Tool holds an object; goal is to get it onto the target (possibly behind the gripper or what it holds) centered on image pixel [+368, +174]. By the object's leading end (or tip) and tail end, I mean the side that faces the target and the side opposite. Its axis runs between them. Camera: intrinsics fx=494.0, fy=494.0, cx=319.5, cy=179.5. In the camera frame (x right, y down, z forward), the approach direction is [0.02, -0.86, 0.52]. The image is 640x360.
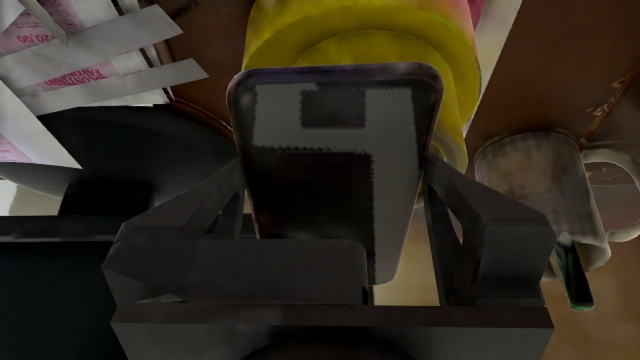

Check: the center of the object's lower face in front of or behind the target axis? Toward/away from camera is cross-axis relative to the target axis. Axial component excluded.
in front
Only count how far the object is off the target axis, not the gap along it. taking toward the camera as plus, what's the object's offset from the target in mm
+6.0 mm
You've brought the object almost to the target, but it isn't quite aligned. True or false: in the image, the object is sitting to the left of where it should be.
True
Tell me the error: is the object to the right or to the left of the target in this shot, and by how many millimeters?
To the left, 17.2 millimeters
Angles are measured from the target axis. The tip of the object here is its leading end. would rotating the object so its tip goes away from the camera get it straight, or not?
no
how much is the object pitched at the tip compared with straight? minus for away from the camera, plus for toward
-7.2°
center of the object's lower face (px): (333, 196)
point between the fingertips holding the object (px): (332, 166)
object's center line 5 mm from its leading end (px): (333, 205)
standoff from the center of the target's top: 16.2 mm
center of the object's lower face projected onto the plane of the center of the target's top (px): (333, 167)
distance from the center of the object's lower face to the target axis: 18.3 mm
